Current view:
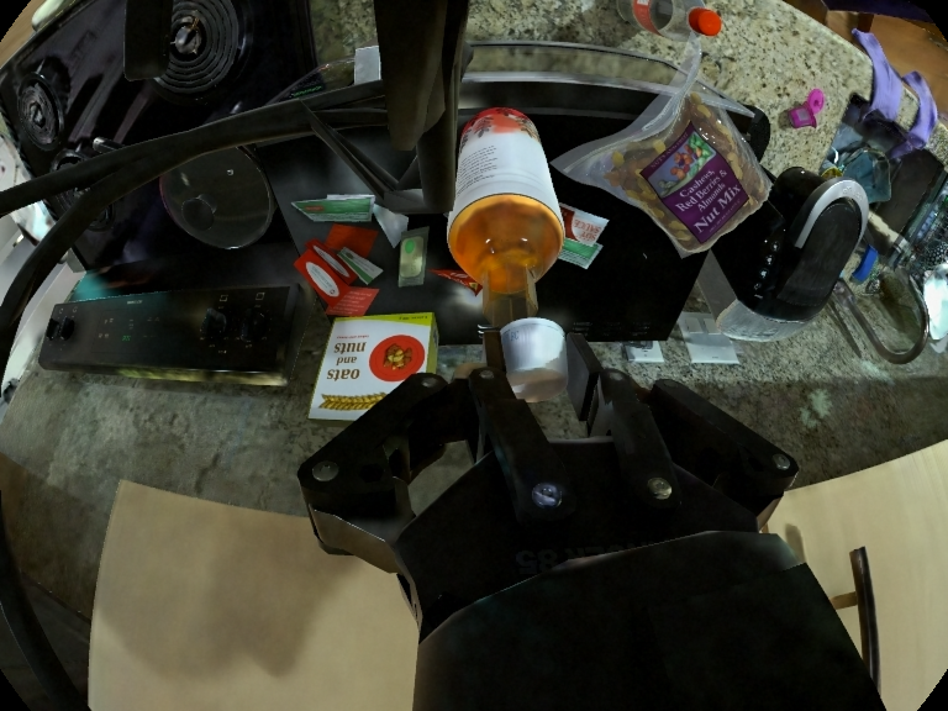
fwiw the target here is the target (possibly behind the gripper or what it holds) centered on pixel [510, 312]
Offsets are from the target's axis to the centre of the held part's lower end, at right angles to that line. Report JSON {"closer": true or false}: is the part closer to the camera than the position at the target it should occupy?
{"closer": false}
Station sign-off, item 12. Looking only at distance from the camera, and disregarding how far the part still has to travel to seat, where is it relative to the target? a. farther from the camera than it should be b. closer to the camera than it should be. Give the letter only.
a
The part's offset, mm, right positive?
8.0 mm
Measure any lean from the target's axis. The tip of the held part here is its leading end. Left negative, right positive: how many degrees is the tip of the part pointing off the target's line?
2°
